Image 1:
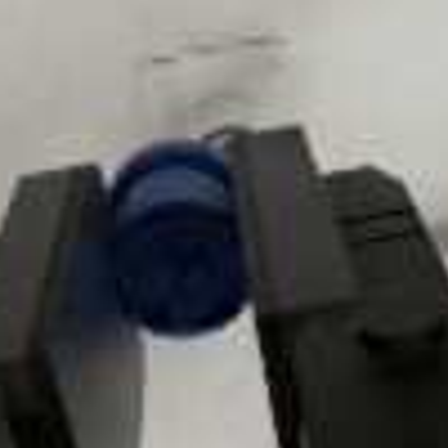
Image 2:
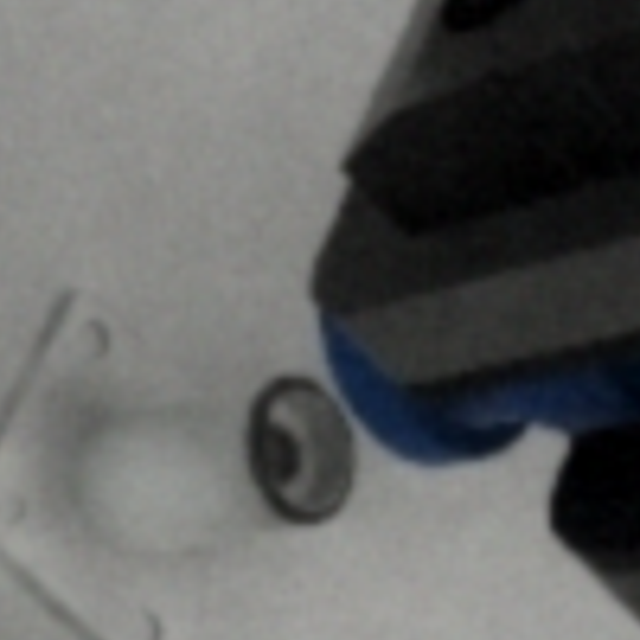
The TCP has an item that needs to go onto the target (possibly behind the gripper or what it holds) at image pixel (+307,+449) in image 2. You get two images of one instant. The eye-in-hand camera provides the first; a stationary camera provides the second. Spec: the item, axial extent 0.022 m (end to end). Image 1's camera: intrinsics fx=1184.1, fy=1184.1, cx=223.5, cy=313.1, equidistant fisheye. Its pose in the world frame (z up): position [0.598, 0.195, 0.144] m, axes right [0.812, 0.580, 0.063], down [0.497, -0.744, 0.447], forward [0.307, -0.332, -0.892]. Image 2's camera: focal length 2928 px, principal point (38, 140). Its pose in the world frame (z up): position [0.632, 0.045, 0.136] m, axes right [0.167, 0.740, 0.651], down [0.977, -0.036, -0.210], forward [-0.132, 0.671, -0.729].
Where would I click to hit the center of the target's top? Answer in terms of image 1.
(232, 164)
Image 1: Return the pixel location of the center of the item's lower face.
(179, 207)
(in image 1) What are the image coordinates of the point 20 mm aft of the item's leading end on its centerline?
(179, 298)
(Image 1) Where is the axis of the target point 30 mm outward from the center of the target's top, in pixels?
(257, 281)
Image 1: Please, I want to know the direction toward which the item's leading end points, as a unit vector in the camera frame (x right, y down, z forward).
[-0.03, -0.46, 0.89]
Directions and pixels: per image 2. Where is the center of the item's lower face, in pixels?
(412, 330)
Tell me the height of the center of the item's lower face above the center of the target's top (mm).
12 mm
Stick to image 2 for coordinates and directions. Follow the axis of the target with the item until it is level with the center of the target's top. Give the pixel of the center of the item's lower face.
(246, 366)
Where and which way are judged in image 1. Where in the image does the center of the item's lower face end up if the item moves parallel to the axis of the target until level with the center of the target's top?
(176, 165)
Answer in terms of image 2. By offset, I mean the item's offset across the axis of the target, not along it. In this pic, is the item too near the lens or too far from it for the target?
Too near
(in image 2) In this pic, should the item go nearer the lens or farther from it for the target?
Farther
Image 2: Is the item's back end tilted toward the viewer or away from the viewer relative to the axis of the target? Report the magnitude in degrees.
toward, 1.6 deg
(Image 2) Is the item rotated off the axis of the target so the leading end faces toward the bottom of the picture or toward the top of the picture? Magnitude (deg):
down, 1.0 deg
